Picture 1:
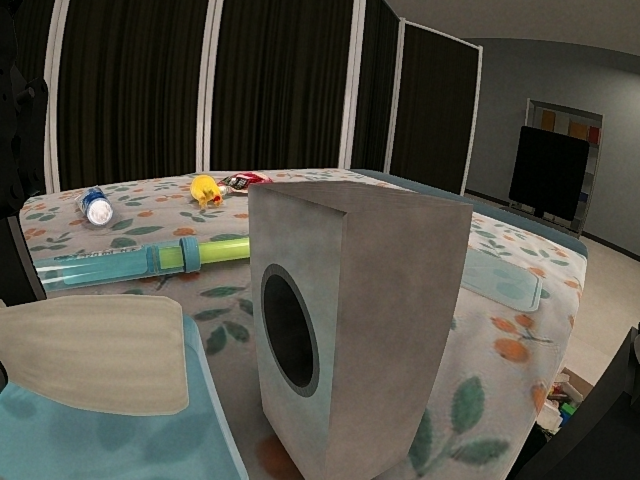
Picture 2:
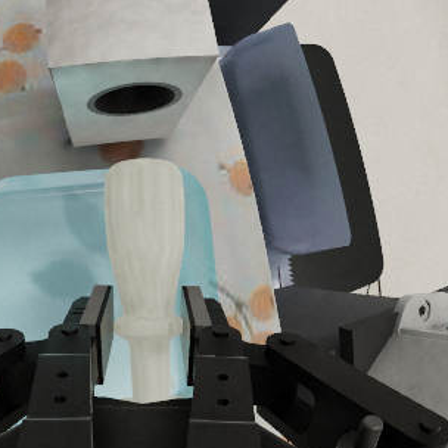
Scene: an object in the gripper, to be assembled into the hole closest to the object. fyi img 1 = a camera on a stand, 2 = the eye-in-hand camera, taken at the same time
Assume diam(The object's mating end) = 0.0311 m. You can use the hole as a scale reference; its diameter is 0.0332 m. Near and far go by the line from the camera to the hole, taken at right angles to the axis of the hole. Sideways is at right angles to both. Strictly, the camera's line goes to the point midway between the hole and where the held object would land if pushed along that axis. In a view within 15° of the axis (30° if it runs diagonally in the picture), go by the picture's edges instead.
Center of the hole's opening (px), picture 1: [284, 332]
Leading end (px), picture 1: [184, 355]
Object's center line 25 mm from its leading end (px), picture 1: [93, 353]
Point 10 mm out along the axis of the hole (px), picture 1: [250, 340]
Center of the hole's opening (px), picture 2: [134, 100]
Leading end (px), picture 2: [143, 168]
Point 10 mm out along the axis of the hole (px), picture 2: [137, 123]
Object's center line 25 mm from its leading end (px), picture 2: [145, 231]
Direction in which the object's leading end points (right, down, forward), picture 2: [-0.04, -0.98, 0.18]
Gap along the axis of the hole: 28.5 mm
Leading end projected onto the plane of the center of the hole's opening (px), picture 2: [134, 101]
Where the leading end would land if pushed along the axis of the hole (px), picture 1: [284, 333]

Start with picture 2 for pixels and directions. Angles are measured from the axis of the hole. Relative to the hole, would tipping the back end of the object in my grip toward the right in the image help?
Yes

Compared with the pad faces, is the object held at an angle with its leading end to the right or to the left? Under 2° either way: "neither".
Left

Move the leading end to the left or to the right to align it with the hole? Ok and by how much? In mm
0.0 mm

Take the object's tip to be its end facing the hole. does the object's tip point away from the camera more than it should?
yes

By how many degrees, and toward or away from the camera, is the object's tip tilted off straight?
8 degrees, away from the camera.
